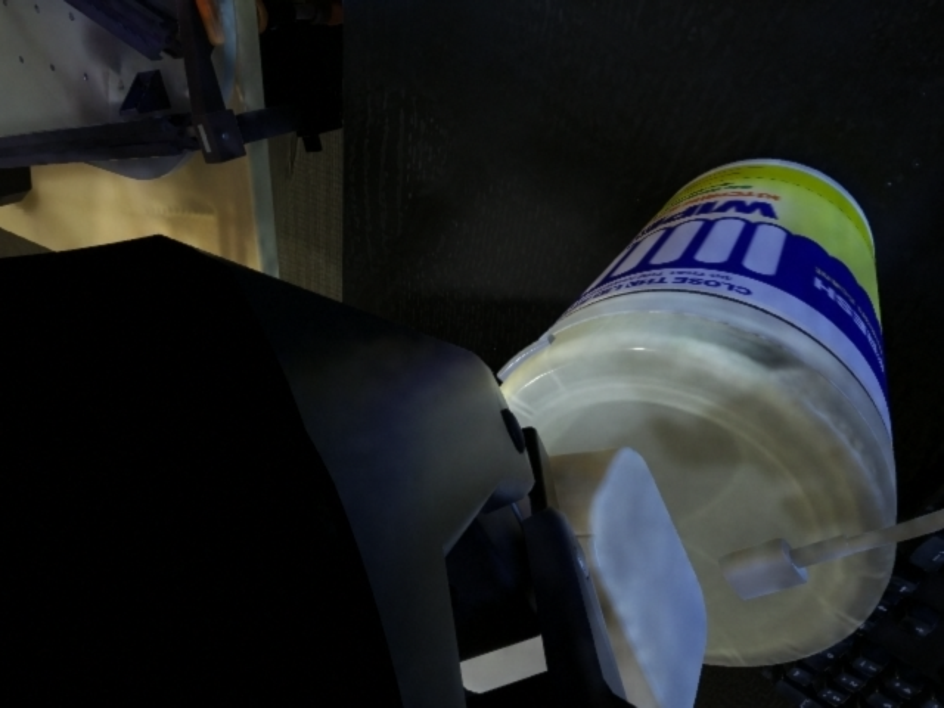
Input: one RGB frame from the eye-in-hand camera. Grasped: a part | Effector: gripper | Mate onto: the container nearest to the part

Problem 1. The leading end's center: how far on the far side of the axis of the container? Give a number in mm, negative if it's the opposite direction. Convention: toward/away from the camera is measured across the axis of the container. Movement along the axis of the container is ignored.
-23.1

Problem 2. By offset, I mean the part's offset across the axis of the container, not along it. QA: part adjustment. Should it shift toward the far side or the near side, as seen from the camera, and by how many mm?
Far side, 23.1 mm

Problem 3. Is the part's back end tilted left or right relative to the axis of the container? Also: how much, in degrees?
Right, 1 deg
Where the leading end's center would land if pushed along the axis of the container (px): (625, 430)
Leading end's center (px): (573, 527)
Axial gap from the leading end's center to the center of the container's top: 36.3 mm
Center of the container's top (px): (650, 519)
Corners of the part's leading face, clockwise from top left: (458, 469), (642, 444), (706, 594), (521, 590)
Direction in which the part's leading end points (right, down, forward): [0.47, -0.44, 0.77]

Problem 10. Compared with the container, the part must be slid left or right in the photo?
Right

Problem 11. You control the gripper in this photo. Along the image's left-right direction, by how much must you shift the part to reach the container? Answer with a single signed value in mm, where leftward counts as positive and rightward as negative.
-14.3 mm
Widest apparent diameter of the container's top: 437 px
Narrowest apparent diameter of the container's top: 299 px
